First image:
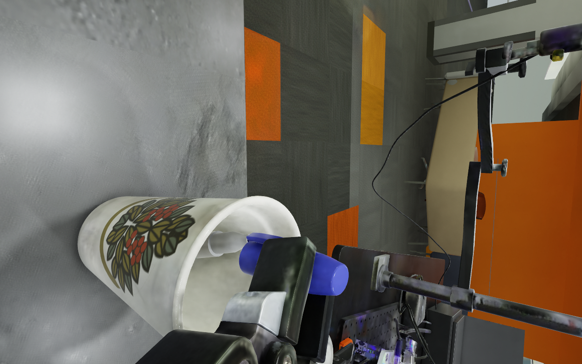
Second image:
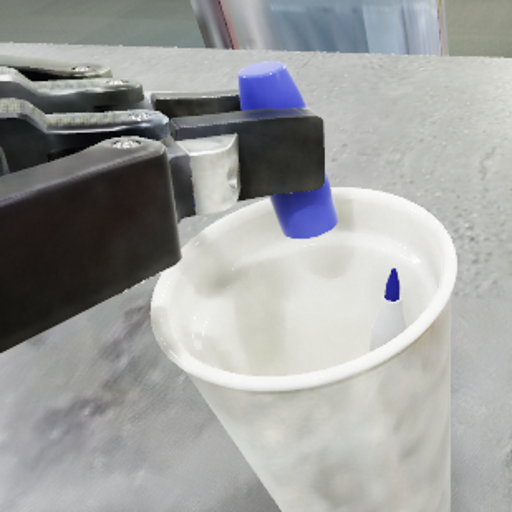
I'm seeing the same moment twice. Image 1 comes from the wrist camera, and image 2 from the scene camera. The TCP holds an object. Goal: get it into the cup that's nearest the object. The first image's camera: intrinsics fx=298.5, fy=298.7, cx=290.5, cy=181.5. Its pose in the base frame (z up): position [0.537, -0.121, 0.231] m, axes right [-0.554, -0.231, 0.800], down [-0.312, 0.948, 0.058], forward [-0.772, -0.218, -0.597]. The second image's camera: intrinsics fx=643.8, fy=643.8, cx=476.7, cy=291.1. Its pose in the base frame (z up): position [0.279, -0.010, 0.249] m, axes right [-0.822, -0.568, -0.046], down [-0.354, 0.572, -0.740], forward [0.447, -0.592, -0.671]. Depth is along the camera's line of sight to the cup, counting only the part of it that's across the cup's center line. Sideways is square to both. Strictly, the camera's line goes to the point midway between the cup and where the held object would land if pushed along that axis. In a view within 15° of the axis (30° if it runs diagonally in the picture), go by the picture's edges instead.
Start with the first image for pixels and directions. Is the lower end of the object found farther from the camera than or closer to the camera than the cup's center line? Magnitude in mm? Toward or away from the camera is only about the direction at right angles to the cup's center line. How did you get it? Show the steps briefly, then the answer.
The first image: leading end at (252, 256), cup at (254, 283)
The second image: leading end at (310, 224), cup at (306, 268)
Let g be the gap along the axis, d the offset away from the first image's camera, and s the offset downward in the first image
s ≈ -12.1 mm
In the first image it looks -5.4 mm out along the axis: 0.77 g + 0.63 d + 0.03 s = -5.4
In the second image it looks 13.0 mm out along the axis: 0.79 g - 0.54 d - 0.28 s = 13.0
Solving: g = 3.7 mm, d = -12.5 mm
Answer: closer, 12.5 mm
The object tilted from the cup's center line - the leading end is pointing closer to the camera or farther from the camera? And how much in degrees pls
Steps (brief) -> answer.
Leading end at (252, 256)
50 mm back along its center line: (340, 280)
If it were straight, that would be at (344, 282)
The difference has a component of 4.2 px closer to the camera
At about 1.1 px/mm, that's 4.2 / 1.1 = 3.8 mm
Its rear end leans asin(3.8 / 50) = 4° that way, so its leading end points farther from the camera
Answer: farther, 4°
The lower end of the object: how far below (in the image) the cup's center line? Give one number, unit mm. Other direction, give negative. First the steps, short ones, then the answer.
Leading end at (252, 256), cup at (254, 283)
Gap along the axis ≈ 3.7 mm
Pushed straight in, it lands at (247, 254)
Its miss has a component of 24.8 px up in the image
Scale that way ≈ 2.06 px/mm
Offset = 24.8 / 2.06 = 12.0 mm
Answer: -12.0
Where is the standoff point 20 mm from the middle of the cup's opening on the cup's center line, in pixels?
(285, 294)
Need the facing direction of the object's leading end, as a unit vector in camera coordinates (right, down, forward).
[-0.76, -0.02, 0.65]
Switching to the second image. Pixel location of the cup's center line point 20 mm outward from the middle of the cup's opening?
(290, 214)
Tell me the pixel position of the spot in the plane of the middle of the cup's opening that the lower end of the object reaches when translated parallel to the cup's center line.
(312, 234)
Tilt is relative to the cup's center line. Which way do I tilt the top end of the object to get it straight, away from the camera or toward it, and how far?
Toward the camera, 4 degrees
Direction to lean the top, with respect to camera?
Toward the camera.
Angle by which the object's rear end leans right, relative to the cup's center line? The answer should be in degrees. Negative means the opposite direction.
-2
